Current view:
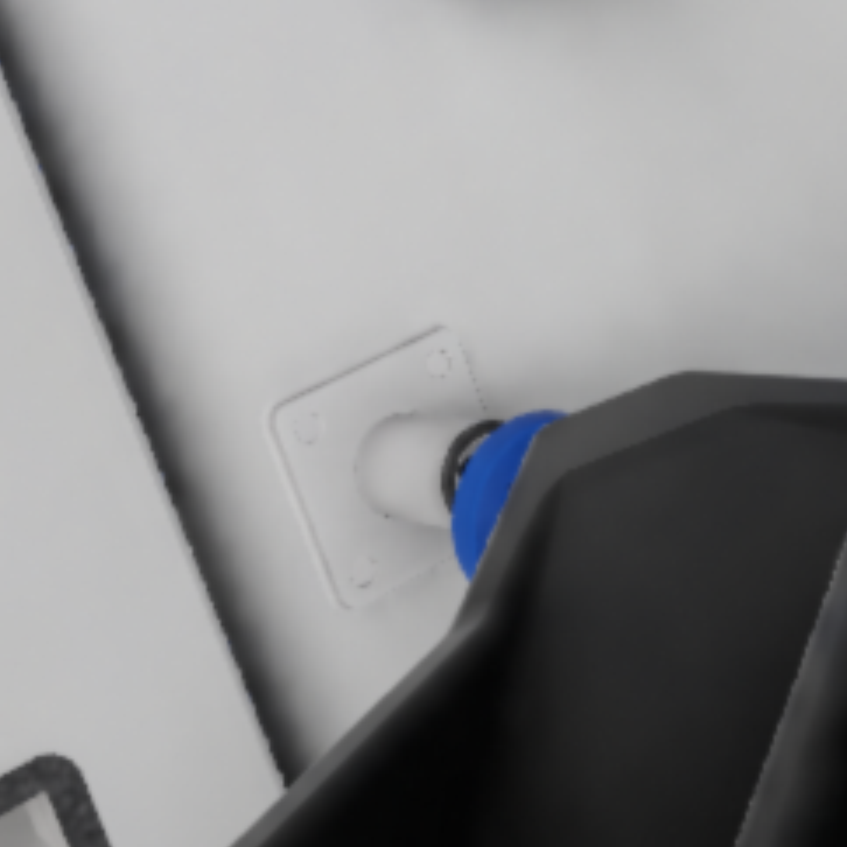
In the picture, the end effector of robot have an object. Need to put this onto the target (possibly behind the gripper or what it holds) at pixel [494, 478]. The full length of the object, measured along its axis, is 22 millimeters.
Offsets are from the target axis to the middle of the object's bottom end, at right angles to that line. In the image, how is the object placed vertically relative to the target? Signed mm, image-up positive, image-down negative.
-1.8 mm
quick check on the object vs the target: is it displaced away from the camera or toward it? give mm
away from the camera, 1.4 mm
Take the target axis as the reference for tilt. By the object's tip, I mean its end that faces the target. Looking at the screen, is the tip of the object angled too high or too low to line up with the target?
Too high
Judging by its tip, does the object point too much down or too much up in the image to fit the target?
up
